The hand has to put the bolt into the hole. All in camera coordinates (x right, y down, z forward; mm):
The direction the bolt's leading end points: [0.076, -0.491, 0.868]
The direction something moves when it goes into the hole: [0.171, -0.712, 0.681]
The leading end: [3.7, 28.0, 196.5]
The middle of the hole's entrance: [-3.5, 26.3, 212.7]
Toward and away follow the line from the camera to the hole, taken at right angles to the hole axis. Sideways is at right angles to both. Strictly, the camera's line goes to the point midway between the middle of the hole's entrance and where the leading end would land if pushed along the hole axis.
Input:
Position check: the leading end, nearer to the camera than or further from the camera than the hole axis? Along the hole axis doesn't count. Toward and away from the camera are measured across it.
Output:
Nearer
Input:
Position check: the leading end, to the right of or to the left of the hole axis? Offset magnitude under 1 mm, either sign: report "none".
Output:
Right
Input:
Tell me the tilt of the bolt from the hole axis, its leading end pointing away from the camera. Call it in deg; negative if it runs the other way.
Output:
17.2
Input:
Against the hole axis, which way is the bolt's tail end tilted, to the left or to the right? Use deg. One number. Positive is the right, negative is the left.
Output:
3.0
